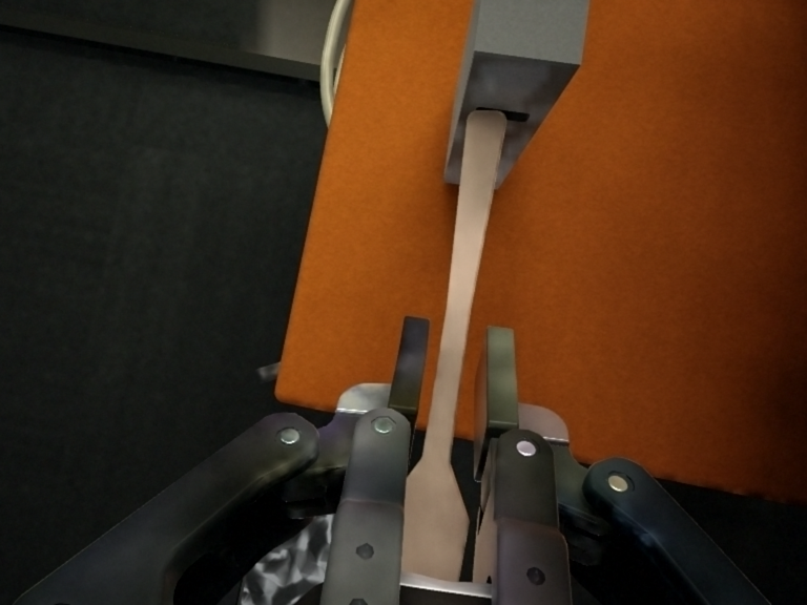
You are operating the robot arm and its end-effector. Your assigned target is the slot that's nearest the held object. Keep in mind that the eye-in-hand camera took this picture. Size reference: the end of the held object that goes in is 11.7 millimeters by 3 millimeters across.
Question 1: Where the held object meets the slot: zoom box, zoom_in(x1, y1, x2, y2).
zoom_in(400, 40, 570, 210)
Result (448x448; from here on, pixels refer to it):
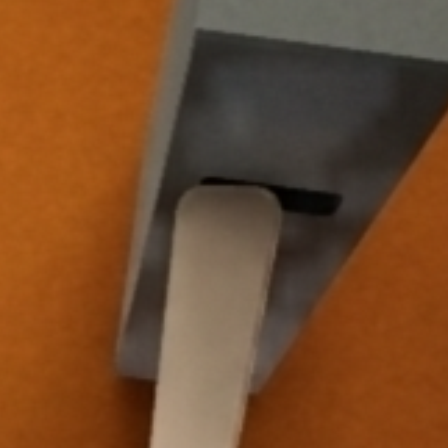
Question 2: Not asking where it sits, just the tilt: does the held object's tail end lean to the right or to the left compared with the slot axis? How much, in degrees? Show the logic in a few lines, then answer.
Leading end at (232, 188)
20 mm back along its center line: (206, 361)
If it were straight, that would be at (208, 362)
The difference has a component of 1.9 px to the left
At about 8.99 px/mm, that's 1.9 / 8.99 = 0.2 mm
Its tail end leans asin(0.2 / 20) = 1° that way, so its leading end points to the right
=> Left, 1°
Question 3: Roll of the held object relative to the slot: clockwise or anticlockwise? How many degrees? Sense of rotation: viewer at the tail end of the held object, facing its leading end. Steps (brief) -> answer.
Across its leading end, its midline runs from (185, 187) to (280, 189)
Matched to the slot, that would run from (185, 181) to (280, 195)
So it's rolled about 17° anticlockwise
=> Anticlockwise, 17°
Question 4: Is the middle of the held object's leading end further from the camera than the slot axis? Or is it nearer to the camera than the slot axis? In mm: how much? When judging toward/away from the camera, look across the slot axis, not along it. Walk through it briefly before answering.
Leading end at (232, 188), slot at (268, 196)
Gap along the axis ≈ 0.3 mm
Pushed straight in, it lands at (232, 186)
Its miss has a component of 6.9 px nearer to the camera
Scale that way ≈ 3.31 px/mm
Offset = 6.9 / 3.31 = 2.1 mm
=> Nearer, 2.1 mm
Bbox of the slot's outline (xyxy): [194, 175, 346, 217]
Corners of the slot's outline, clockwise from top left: (201, 175), (346, 194), (332, 217), (194, 198)
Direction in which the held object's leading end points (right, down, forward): [0.15, -0.99, 0.05]
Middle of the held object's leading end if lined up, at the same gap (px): (268, 199)
